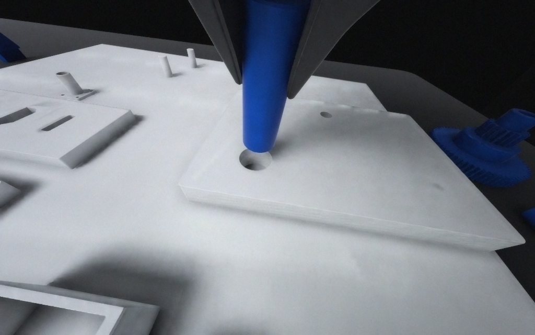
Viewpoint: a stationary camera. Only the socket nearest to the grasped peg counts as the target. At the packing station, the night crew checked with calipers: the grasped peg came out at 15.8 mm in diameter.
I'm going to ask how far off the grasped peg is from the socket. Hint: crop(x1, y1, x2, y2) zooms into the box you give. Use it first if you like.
crop(110, 0, 360, 250)
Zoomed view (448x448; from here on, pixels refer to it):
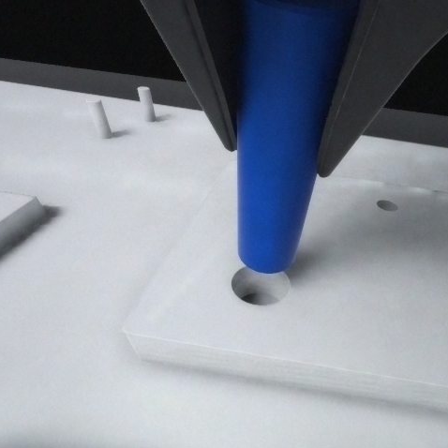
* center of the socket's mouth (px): (261, 282)
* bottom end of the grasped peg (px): (266, 251)
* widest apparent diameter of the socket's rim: 58 px
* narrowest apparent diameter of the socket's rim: 41 px
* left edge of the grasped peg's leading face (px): (237, 248)
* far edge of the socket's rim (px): (262, 263)
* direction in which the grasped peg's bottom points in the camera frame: [-0.13, 0.53, 0.84]
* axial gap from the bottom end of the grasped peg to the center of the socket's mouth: 10.6 mm
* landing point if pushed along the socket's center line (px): (265, 279)
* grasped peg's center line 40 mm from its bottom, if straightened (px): (279, 61)
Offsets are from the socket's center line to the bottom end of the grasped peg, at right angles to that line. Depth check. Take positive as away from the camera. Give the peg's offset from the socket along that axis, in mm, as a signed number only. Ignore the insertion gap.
+1.6
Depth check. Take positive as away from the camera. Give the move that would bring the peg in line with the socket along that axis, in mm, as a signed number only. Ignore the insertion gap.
-1.6
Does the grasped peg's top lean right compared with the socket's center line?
yes
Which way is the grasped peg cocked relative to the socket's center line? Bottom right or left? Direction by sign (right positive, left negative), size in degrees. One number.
-2
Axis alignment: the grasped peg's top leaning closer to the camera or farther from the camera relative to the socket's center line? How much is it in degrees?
closer, 10°
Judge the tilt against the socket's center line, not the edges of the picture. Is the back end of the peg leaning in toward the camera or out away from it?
toward
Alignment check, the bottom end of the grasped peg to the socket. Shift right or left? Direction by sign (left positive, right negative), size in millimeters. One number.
1.1
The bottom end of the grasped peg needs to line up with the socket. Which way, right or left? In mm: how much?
left, 1.1 mm
